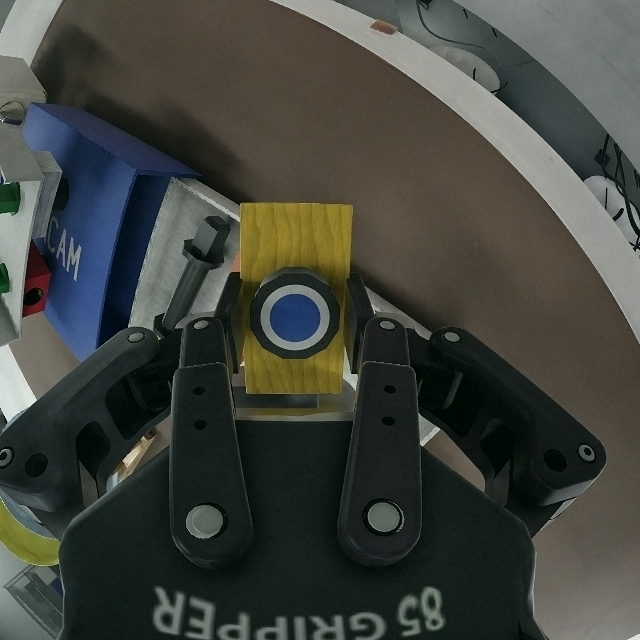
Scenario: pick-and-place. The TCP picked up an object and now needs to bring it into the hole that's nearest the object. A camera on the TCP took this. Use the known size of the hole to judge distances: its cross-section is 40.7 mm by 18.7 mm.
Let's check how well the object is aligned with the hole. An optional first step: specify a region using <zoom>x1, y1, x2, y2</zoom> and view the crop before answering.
<zoom>140, 190, 450, 500</zoom>
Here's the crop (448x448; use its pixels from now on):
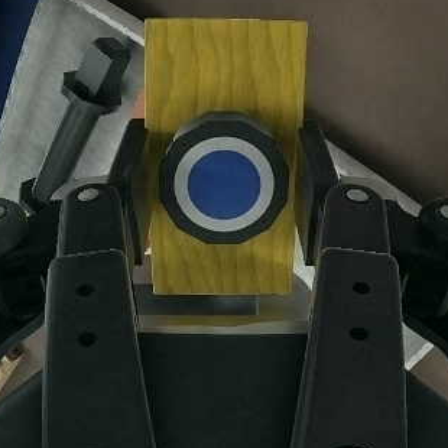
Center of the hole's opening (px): [191, 299]
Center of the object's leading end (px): [222, 280]
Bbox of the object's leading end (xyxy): [153, 265, 291, 294]
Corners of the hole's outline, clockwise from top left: [133, 283], [256, 284], [259, 315], [121, 313]
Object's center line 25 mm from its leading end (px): [222, 203]
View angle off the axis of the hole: 59°
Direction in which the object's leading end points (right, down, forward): [-0.03, 0.95, 0.32]
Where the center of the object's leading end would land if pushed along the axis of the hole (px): [222, 296]
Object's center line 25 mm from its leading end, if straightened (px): [220, 202]
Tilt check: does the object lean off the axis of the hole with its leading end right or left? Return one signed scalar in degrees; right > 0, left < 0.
-1
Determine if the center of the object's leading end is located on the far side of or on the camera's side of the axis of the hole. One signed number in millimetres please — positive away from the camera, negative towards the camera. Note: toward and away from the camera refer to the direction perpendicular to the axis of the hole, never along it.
0.7
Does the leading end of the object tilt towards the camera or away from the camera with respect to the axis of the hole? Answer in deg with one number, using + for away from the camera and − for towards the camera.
1
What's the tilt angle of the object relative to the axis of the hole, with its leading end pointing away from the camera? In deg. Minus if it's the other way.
1
